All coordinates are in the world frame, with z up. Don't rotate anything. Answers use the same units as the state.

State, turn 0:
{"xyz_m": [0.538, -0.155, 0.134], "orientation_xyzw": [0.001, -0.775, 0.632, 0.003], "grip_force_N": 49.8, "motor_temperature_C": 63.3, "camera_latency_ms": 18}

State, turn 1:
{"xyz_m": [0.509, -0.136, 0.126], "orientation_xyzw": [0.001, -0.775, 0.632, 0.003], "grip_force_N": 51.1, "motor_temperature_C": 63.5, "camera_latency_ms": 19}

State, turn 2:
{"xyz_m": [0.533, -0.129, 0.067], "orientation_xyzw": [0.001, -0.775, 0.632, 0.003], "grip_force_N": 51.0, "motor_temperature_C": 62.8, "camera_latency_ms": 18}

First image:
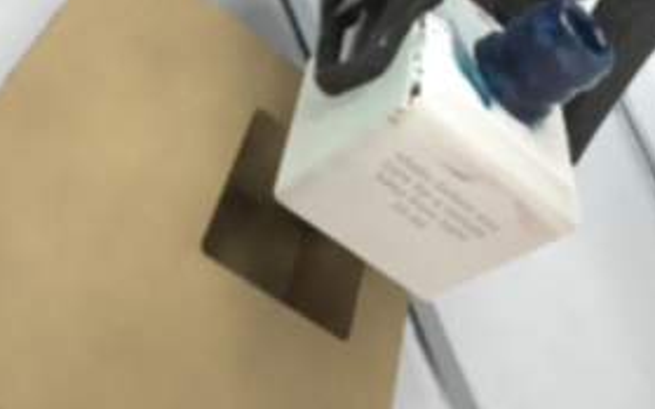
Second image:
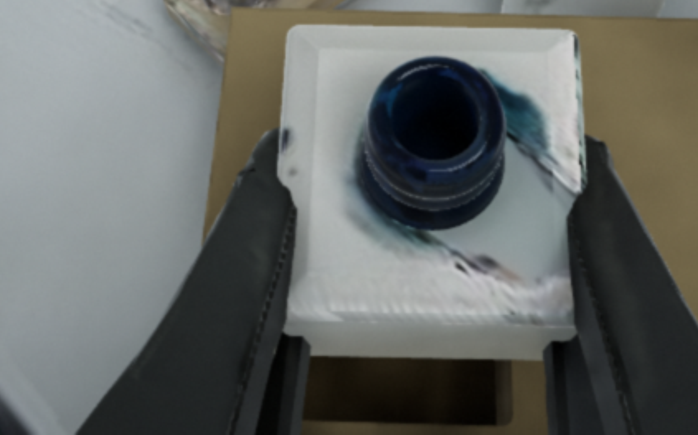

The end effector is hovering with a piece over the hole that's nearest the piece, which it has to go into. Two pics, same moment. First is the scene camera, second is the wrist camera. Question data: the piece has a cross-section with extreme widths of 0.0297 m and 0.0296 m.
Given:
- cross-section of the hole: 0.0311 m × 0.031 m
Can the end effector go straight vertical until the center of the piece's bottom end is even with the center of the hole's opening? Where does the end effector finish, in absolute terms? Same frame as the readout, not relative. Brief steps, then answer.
Now at [0.533, -0.129, 0.067]
Move by [0.000, 0.000, -0.022]
x: 0.533 + 0.000 = 0.533
y: -0.129 + 0.000 = -0.129
z: 0.067 - 0.022 = 0.045
So: [0.533, -0.129, 0.045]
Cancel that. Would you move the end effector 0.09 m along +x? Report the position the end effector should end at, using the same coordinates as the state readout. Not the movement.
[0.623, -0.129, 0.067]
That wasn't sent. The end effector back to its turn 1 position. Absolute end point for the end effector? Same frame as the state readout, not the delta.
[0.509, -0.136, 0.126]
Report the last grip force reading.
51.0 N
